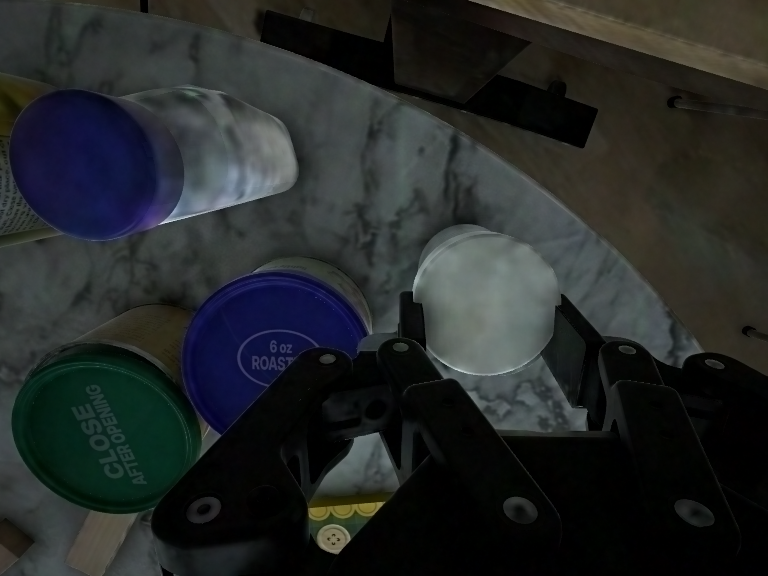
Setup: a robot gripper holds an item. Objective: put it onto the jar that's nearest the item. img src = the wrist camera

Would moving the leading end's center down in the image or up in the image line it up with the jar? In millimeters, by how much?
Down, 12.0 mm
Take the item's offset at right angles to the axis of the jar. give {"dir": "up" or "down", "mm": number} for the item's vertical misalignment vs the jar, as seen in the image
{"dir": "up", "mm": 12.0}
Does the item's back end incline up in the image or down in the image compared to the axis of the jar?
Up
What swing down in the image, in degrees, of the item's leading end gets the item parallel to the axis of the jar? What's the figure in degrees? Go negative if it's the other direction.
-5
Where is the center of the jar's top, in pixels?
(499, 325)
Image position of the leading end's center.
(479, 298)
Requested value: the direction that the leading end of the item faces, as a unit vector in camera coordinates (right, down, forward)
[0.02, -0.17, 0.98]
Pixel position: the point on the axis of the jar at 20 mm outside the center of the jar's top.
(512, 345)
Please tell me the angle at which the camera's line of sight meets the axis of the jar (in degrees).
23°
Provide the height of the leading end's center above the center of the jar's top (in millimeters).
6.6 mm
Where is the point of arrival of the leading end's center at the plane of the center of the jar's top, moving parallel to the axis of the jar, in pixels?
(476, 293)
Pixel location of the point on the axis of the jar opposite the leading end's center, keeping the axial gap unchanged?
(503, 331)
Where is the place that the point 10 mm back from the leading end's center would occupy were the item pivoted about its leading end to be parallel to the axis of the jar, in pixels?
(485, 306)
